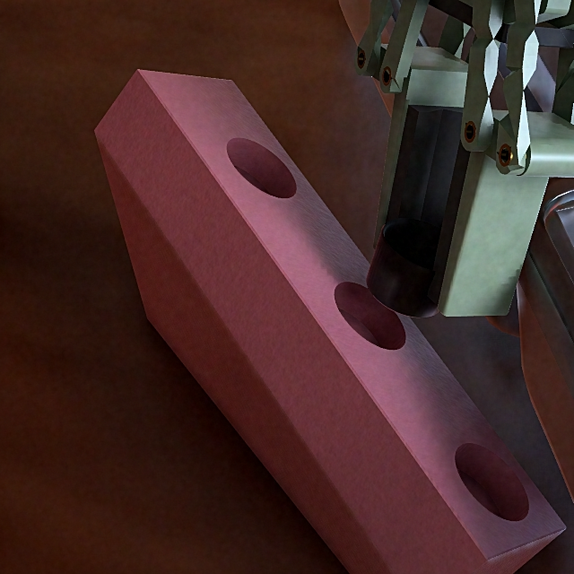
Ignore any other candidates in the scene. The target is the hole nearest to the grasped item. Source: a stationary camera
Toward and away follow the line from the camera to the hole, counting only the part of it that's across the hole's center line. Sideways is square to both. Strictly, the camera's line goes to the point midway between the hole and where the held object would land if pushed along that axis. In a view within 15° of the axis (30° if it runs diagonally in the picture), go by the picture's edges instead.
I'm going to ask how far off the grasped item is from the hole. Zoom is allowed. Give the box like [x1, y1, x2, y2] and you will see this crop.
[300, 200, 480, 380]
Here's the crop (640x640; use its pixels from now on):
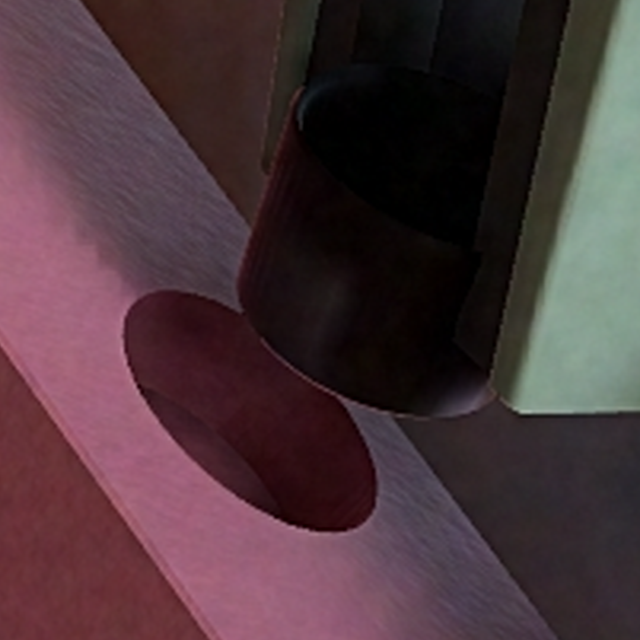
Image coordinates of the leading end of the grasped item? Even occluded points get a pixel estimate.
(365, 336)
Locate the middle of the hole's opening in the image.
(251, 409)
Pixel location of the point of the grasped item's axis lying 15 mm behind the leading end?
(429, 200)
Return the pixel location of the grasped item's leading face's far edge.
(412, 281)
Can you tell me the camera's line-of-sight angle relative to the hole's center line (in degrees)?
62°
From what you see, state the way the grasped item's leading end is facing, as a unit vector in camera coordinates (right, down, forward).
[-0.32, 0.79, 0.53]
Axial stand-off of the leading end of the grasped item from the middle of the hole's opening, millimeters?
10.8 mm
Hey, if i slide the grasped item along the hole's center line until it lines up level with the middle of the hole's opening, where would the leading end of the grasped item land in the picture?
(291, 415)
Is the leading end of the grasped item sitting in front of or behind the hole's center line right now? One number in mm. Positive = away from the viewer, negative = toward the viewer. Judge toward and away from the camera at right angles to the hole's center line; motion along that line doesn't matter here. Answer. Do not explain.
4.4
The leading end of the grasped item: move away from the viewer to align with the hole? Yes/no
No
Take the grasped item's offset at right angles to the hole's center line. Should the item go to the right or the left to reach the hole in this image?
The left
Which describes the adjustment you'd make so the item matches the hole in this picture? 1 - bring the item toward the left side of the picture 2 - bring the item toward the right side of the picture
1
